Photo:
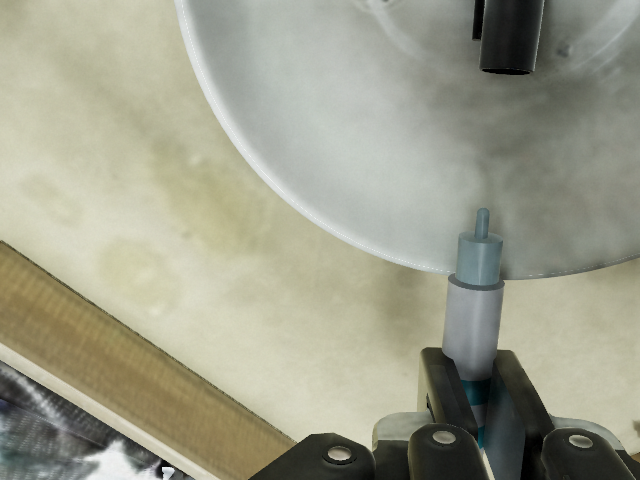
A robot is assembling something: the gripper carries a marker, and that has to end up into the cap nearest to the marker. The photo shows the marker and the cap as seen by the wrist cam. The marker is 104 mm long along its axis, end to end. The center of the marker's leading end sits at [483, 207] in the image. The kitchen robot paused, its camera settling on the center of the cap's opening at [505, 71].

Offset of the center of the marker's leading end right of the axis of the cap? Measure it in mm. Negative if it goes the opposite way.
-1.3
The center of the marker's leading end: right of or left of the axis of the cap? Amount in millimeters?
1.3 mm left
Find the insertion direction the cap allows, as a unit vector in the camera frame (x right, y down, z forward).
[0.09, -0.99, -0.13]
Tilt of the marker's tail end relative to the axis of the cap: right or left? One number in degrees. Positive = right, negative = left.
0.9
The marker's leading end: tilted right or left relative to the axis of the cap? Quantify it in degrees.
0.9° left
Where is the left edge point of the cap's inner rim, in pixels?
[481, 70]
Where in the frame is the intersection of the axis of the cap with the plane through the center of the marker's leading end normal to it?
[490, 203]
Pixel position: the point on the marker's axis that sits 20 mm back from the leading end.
[475, 294]
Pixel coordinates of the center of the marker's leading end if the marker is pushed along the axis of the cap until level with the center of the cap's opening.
[500, 62]
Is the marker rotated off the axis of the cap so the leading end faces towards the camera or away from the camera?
Towards
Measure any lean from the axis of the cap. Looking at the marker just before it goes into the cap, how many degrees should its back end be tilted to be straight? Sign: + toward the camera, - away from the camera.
+9.9°
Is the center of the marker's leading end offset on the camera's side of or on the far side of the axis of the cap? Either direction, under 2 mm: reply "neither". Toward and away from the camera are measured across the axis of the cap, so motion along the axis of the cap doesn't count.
Camera's side
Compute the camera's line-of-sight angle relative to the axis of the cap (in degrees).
83.1
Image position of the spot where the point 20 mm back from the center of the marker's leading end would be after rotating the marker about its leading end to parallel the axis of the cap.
[472, 299]
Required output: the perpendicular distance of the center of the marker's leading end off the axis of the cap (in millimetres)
14.8
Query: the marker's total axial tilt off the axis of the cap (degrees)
9.9
